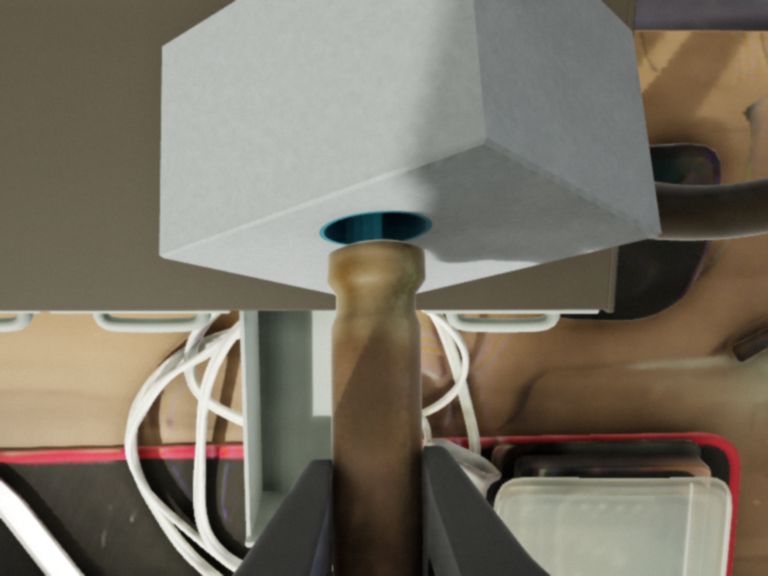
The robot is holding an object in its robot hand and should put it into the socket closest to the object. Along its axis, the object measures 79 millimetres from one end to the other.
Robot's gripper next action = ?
Shift the object 0.3 cm further from the camera. Then push it straight in.
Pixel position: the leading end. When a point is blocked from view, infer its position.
[375, 248]
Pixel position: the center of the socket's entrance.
[375, 229]
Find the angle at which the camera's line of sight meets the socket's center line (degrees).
72.0 degrees
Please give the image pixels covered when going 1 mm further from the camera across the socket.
2.0
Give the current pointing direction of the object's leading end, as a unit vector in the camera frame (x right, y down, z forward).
[-0.04, -0.97, 0.22]
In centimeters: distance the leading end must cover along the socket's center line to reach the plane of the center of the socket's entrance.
0.4 cm
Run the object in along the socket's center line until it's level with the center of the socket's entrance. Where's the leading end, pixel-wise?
[374, 223]
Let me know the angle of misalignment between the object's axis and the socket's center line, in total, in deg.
1.0 degrees
